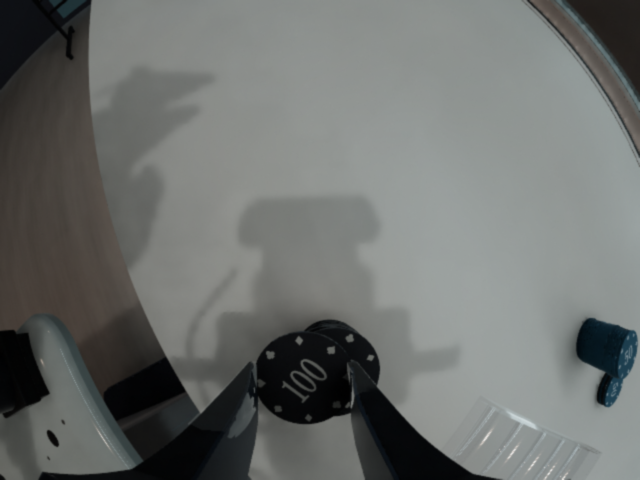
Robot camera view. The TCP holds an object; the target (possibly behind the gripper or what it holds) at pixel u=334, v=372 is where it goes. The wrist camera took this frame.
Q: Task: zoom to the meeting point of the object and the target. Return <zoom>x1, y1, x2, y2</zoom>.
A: <zoom>140, 230, 390, 480</zoom>
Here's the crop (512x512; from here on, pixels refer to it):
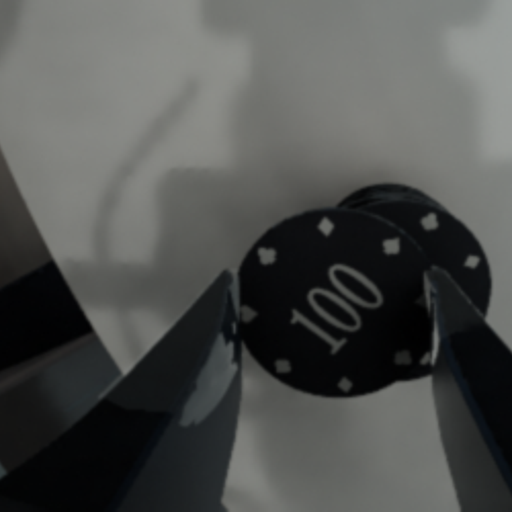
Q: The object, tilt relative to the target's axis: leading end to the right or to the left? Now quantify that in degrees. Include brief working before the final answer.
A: Leading end at (336, 304)
10 mm back along its center line: (333, 323)
If it were straight, that would be at (334, 323)
The difference has a component of 0.7 px to the left
At about 5.83 px/mm, that's 0.7 / 5.83 = 0.1 mm
Its tail end leans asin(0.1 / 10) = 1° that way, so its leading end points to the right
So: 1° right
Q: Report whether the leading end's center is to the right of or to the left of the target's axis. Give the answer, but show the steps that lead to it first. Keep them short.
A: Leading end at (336, 304), target at (397, 292)
Gap along the axis ≈ 7.3 mm
Pushed straight on, it lands at (337, 292)
Its miss has a component of 60.2 px to the left
Scale that way ≈ 5.0 px/mm
Offset = 60.2 / 5.0 = 12.0 mm
So: left
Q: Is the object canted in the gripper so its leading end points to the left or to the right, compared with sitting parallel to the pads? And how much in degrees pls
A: Unclear from this view: somewhere between 7° left and 23° right. I'd look again from closer, or from another side.
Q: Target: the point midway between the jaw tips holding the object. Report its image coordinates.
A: (336, 296)
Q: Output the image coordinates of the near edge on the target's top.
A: (393, 200)
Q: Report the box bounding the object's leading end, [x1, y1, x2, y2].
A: [236, 207, 437, 390]
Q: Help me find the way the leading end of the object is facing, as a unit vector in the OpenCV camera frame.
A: [-0.01, 0.15, 0.99]
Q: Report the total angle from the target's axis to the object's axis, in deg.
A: 1
